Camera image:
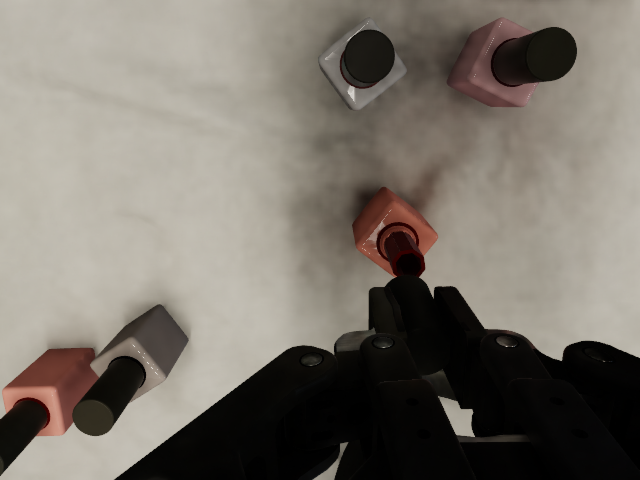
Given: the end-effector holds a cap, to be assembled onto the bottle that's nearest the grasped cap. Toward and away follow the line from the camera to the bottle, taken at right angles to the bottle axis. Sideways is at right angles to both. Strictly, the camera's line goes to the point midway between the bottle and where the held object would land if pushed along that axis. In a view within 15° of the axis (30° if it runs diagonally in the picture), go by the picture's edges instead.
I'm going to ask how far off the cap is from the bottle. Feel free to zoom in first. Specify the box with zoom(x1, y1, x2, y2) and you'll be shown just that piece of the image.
zoom(320, 200, 480, 360)
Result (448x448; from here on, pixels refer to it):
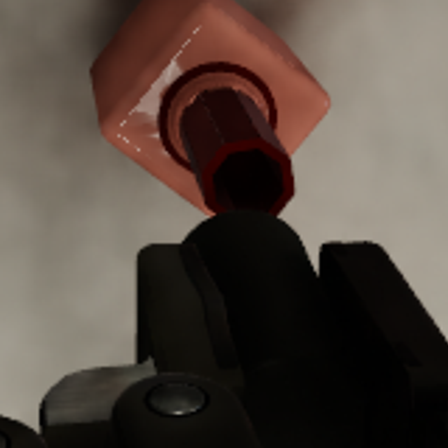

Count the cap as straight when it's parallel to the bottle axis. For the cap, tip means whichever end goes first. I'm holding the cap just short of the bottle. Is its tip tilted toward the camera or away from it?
Toward the camera.

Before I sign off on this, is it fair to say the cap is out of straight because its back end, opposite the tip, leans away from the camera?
Yes

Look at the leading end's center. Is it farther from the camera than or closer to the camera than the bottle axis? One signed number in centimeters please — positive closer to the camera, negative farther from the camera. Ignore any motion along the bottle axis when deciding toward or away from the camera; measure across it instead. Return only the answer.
-0.56
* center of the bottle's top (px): (248, 183)
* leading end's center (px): (239, 268)
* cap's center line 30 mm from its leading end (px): (284, 401)
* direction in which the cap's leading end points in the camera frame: [0.00, -0.37, 0.93]
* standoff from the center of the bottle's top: 1.24 cm
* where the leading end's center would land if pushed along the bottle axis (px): (226, 235)
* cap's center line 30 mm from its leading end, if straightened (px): (280, 370)
